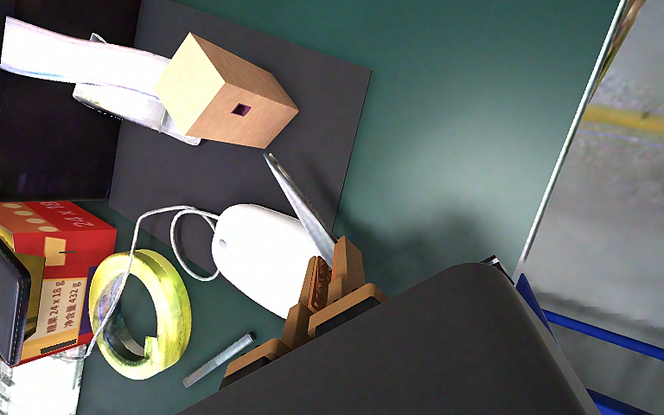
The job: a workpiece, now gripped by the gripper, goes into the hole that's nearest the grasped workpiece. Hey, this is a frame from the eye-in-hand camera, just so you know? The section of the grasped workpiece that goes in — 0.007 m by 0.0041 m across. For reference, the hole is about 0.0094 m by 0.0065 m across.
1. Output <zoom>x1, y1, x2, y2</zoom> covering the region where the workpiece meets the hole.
<zoom>180, 60, 300, 180</zoom>
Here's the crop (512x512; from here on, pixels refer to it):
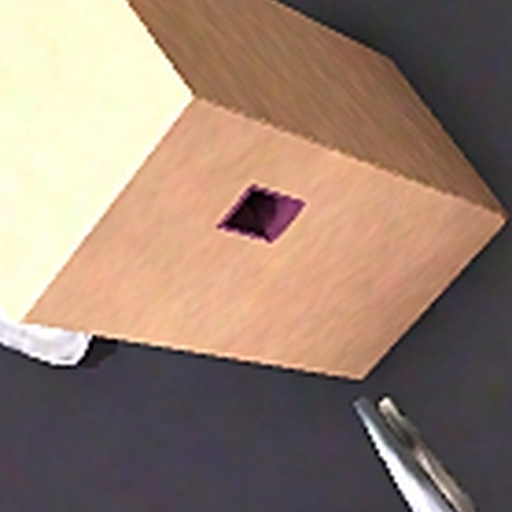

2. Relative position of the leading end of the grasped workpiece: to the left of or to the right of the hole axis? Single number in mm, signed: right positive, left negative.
-2.1

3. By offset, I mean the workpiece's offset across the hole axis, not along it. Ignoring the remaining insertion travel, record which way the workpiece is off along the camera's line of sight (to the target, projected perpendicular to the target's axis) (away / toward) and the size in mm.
Toward, 2.8 mm

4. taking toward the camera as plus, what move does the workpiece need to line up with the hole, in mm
-2.8 mm

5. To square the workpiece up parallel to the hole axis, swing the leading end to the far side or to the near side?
far side

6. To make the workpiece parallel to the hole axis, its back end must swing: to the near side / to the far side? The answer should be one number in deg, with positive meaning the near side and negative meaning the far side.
10

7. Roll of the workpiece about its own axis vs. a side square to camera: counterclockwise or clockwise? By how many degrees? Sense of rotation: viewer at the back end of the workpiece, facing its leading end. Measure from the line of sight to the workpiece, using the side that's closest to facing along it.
25 degrees counterclockwise
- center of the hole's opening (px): [262, 215]
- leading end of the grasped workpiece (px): [373, 400]
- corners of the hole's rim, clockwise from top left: [253, 189], [301, 204], [272, 239], [223, 225]
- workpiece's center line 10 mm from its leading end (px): [417, 466]
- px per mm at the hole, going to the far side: 4.6
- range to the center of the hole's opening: 20.5 cm
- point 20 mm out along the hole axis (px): [342, 327]
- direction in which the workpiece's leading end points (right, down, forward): [-0.56, -0.83, 0.06]
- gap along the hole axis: 32.3 mm
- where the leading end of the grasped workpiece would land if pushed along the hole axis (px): [242, 213]
